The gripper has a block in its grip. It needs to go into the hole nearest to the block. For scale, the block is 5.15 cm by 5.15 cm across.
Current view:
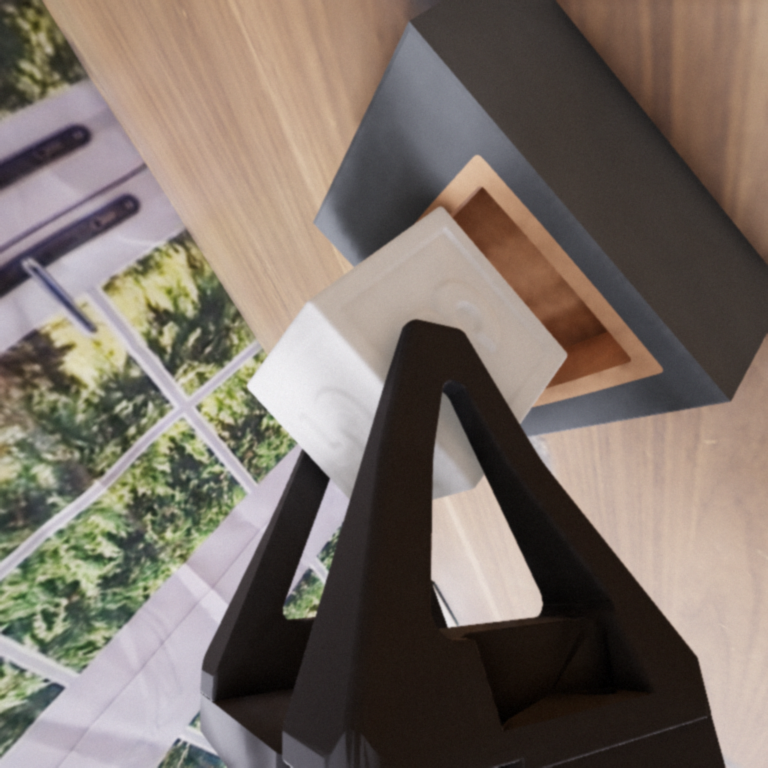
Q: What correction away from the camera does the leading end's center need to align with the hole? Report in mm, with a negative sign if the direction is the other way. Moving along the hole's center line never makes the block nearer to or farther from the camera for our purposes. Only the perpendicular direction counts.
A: -7
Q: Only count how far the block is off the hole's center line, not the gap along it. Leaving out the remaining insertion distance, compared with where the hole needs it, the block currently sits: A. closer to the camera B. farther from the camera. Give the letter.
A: B
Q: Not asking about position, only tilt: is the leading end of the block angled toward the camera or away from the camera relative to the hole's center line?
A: away
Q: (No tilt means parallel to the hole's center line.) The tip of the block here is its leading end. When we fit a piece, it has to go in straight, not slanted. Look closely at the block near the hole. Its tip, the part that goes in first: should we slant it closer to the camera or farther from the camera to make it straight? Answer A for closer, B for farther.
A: A
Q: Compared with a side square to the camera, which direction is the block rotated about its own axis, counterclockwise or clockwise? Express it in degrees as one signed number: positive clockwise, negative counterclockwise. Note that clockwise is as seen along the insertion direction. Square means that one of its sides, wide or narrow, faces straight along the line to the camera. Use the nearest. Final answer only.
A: 5
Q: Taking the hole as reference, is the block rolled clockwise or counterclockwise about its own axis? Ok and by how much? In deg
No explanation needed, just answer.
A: counterclockwise, 1 degree
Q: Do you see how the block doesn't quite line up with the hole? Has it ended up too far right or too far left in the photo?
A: It's ended up too far left.
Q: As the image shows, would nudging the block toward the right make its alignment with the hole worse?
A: No
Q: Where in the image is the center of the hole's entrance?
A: (492, 313)
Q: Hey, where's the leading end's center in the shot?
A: (451, 322)
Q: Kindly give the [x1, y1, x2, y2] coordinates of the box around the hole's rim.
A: [388, 182, 635, 402]
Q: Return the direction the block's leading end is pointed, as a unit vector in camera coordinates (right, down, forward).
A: [0.59, -0.58, 0.57]
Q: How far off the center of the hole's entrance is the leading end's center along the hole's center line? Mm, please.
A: 7 mm
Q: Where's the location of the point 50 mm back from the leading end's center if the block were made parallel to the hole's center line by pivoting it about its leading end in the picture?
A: (338, 441)
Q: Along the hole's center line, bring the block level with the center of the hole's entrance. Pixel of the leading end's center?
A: (464, 307)
